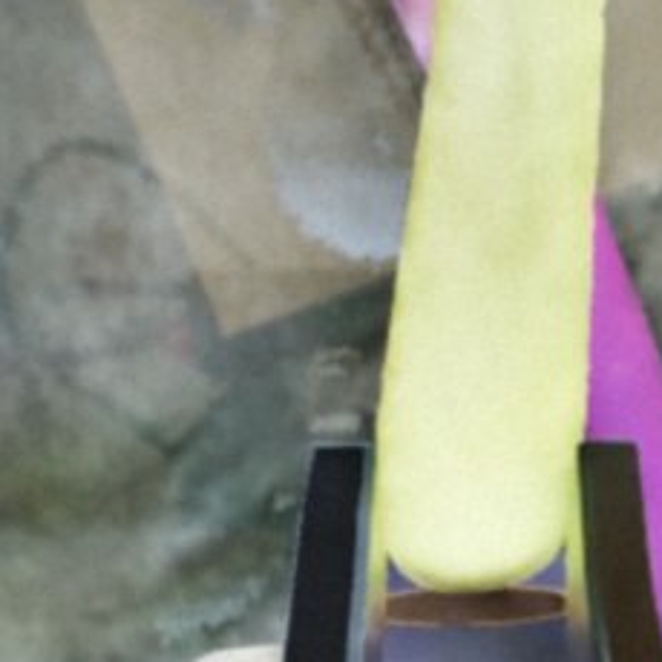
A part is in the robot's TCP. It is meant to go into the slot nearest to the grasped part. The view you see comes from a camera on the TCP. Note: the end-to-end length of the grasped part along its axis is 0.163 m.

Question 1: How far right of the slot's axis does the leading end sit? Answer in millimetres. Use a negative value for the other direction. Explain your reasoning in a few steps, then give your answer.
Leading end at (472, 587), slot at (472, 605)
Gap along the axis ≈ 3.4 mm
Pushed straight in, it lands at (470, 605)
Its miss has a component of 1.8 px left
Scale that way ≈ 8.01 px/mm
Offset = 1.8 / 8.01 = 0.2 mm
=> -0.2

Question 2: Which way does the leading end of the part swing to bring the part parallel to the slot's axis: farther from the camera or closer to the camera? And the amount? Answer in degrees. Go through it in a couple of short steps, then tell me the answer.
If it were straight, the part would be seen about 41° from end-on
It's seen about 36° from end-on
Its back end leans 41 - 36 = 5° closer to the camera, so its leading end points farther from the camera
=> 5° closer

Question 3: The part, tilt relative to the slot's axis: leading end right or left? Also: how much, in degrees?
1° right
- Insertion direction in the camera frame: [-0.04, 0.68, 0.73]
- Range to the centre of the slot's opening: 16.8 cm
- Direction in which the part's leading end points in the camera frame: [-0.02, 0.61, 0.79]
